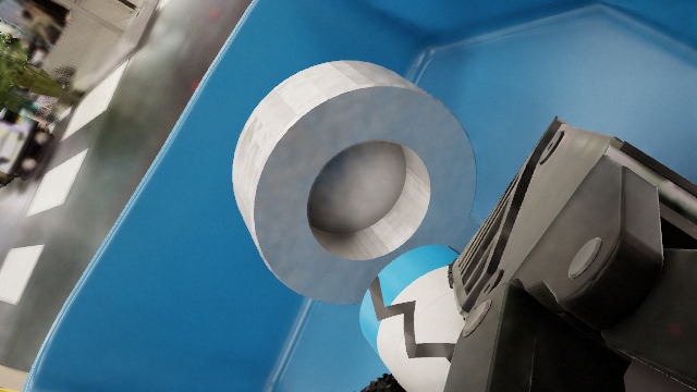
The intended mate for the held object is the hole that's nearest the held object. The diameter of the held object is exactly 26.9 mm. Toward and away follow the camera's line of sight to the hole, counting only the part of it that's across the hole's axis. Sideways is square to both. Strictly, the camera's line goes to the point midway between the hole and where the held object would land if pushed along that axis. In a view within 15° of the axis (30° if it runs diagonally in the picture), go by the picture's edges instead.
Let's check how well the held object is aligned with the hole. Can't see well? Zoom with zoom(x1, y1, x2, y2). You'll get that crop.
zoom(210, 60, 540, 390)
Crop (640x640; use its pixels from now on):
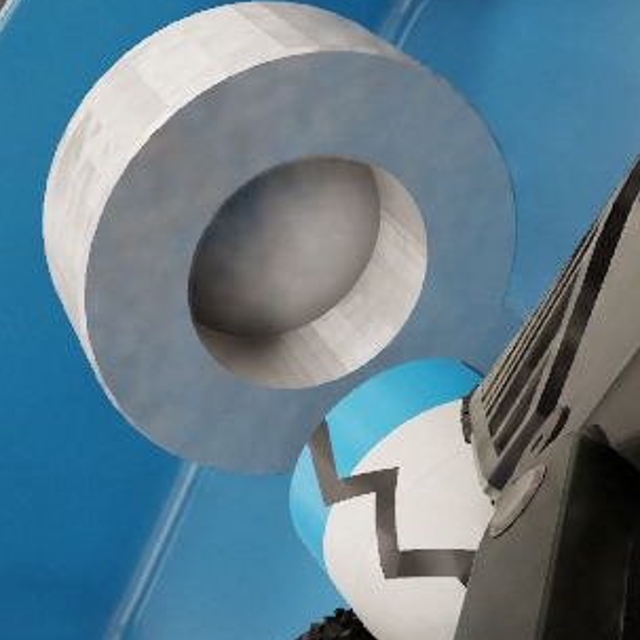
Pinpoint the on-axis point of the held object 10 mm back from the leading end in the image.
(447, 517)
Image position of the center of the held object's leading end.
(398, 462)
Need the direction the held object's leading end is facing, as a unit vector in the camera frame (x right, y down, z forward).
[-0.43, -0.47, 0.77]
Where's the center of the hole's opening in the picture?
(310, 275)
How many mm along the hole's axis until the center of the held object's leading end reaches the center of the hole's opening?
30.6 mm
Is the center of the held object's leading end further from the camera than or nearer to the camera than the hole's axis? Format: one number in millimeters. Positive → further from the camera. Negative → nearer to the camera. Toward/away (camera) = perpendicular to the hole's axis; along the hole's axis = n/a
6.4
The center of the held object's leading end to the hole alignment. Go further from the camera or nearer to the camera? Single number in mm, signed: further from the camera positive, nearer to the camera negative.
-6.4
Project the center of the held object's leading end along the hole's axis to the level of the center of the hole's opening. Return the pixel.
(300, 338)
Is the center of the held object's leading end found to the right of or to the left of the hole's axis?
Left
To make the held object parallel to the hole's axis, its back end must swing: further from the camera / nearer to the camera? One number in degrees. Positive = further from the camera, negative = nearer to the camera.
-9
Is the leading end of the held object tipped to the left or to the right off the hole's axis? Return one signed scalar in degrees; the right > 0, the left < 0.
-2
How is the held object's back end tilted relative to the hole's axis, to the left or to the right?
Right
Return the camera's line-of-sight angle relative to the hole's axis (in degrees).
33
